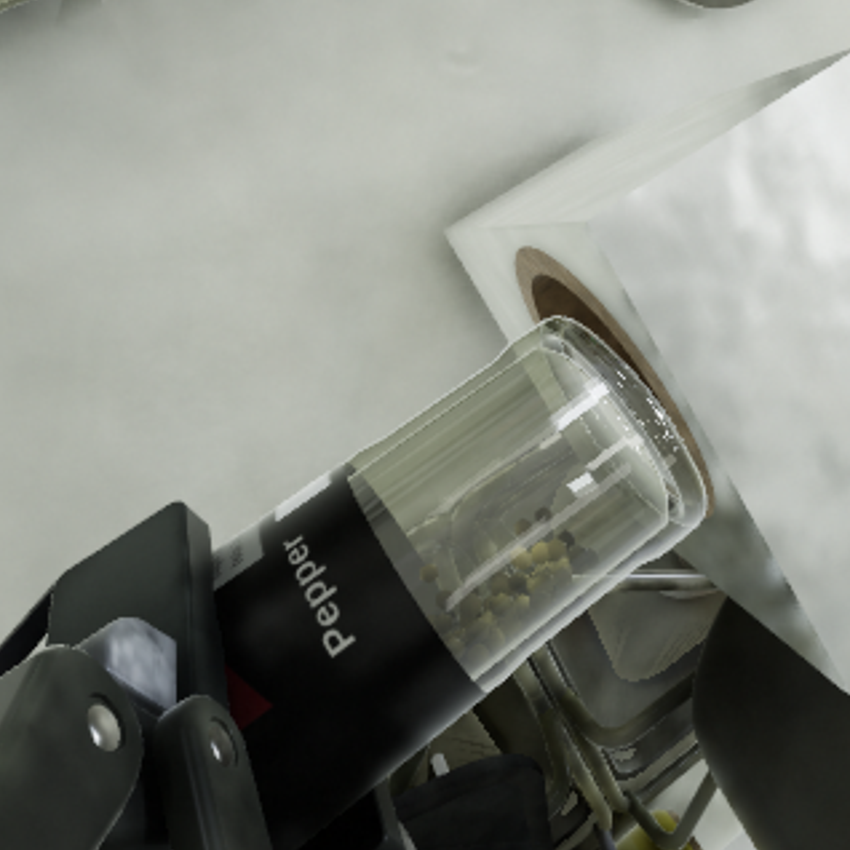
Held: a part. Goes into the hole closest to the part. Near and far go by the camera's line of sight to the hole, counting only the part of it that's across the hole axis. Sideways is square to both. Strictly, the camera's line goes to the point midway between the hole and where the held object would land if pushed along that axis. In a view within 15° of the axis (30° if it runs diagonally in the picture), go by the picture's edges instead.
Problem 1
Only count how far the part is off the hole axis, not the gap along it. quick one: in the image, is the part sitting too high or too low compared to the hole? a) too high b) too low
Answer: b
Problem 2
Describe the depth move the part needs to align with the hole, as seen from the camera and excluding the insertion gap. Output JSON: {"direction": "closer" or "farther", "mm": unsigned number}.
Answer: {"direction": "farther", "mm": 5}
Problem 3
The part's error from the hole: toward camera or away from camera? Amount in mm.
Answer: Toward camera, 5 mm.
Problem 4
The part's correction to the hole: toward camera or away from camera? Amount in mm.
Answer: Away from camera, 5 mm.
